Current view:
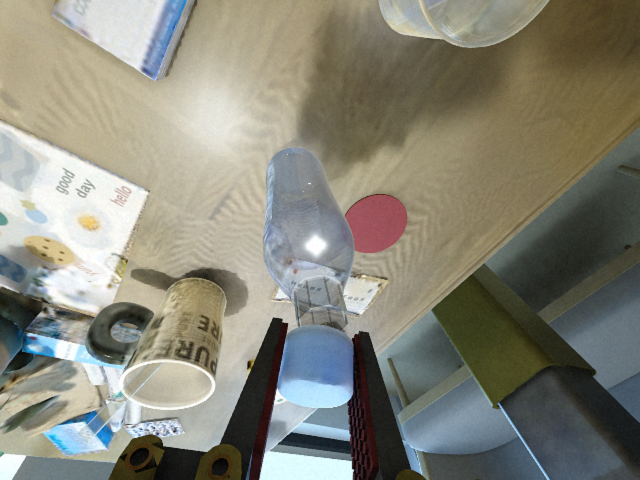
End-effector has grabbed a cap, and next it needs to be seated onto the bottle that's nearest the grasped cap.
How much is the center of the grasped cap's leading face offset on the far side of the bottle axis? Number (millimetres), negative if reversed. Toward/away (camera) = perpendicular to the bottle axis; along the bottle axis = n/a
3.3
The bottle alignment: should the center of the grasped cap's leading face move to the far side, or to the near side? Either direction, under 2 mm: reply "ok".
near side
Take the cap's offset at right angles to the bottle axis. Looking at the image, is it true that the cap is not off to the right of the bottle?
Yes
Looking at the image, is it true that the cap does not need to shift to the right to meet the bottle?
No
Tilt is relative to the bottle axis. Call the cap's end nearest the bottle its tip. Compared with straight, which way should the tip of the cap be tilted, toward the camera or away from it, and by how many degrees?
Away from the camera, 5°
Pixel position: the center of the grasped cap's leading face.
(318, 343)
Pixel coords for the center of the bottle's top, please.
(322, 321)
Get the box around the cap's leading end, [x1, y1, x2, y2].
[284, 323, 353, 360]
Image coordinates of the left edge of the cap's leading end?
(285, 342)
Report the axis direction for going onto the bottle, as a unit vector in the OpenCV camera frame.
[-0.14, -0.54, 0.83]
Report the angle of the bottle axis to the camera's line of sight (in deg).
50 degrees
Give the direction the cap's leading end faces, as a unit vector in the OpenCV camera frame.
[0.07, -0.64, 0.77]
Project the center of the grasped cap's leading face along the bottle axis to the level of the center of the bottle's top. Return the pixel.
(316, 327)
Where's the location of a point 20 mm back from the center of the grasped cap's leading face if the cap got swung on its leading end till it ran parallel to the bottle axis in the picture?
(325, 385)
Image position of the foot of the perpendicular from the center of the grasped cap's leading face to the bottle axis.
(325, 337)
